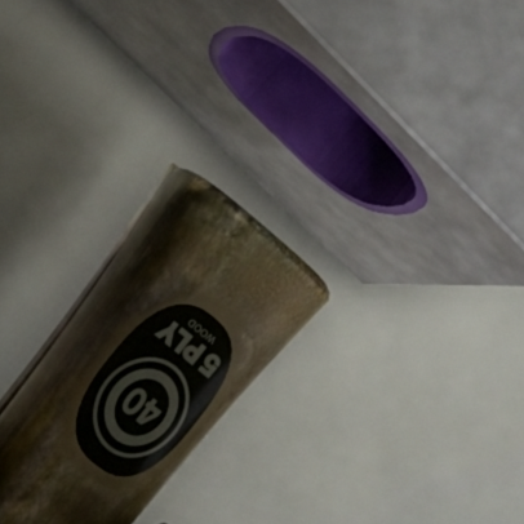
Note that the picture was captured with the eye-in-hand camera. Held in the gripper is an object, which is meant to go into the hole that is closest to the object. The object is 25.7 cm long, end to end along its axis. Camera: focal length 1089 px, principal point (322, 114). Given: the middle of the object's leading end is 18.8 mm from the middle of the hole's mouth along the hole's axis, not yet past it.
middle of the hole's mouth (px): (314, 125)
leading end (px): (251, 227)
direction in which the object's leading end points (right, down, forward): [0.62, -0.74, 0.28]
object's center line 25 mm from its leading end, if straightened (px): (150, 350)
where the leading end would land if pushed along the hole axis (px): (321, 143)

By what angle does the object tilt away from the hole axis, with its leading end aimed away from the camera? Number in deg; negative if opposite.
-6

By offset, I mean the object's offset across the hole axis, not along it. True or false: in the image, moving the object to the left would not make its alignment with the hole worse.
True

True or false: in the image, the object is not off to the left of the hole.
True

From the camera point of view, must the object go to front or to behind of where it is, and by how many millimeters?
To front, 4 mm

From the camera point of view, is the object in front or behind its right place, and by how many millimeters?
Behind, 4 mm

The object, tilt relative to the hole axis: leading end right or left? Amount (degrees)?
0 degrees
